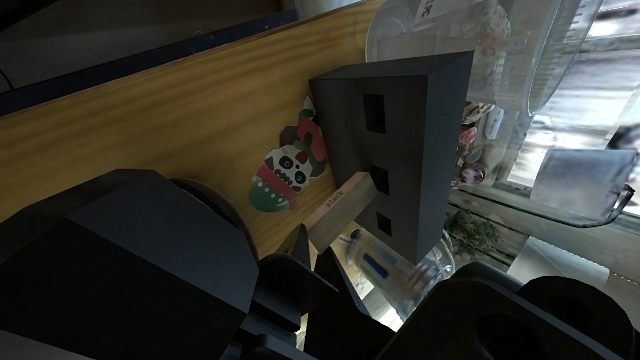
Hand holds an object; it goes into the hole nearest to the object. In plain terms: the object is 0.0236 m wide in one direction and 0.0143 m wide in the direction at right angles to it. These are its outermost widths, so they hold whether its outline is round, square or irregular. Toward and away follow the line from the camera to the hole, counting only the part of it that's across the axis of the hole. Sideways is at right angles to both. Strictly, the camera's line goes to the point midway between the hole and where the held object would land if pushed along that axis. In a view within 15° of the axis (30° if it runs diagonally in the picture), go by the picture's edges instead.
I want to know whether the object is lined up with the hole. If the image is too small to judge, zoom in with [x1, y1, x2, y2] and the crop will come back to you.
[290, 130, 450, 290]
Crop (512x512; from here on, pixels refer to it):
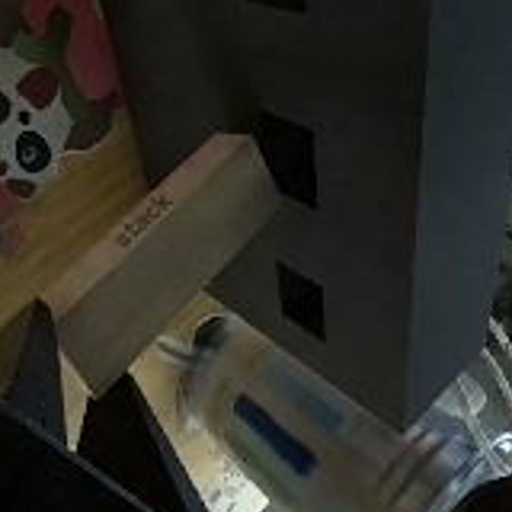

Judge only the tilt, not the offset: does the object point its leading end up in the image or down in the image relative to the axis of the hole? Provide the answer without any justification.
Up

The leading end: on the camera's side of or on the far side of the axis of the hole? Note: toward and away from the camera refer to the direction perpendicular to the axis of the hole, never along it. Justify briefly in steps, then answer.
Leading end at (249, 167), hole at (288, 160)
Gap along the axis ≈ 6.9 mm
Pushed straight in, it lands at (266, 155)
Its miss has a component of 14.1 px away from the camera
Scale that way ≈ 2.07 px/mm
Offset = 14.1 / 2.07 = 6.8 mm
=> Far side

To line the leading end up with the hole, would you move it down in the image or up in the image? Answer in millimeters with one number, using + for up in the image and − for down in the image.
-4.7

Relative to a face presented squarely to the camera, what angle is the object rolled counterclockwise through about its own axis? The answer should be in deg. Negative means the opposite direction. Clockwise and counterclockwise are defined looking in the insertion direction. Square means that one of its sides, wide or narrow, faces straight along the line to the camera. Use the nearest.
-35

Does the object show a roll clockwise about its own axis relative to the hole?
No

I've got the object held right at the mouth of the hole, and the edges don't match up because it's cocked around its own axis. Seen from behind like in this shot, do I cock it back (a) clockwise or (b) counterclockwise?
a
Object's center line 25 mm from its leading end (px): (192, 223)
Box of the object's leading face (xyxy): [215, 132, 284, 203]
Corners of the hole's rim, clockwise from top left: (258, 108), (313, 130), (318, 211), (267, 185)
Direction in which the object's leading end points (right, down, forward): [0.70, -0.59, 0.40]
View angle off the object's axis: 57°
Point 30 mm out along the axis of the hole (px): (209, 218)
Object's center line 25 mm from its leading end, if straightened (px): (184, 214)
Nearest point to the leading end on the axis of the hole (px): (271, 172)
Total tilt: 7°
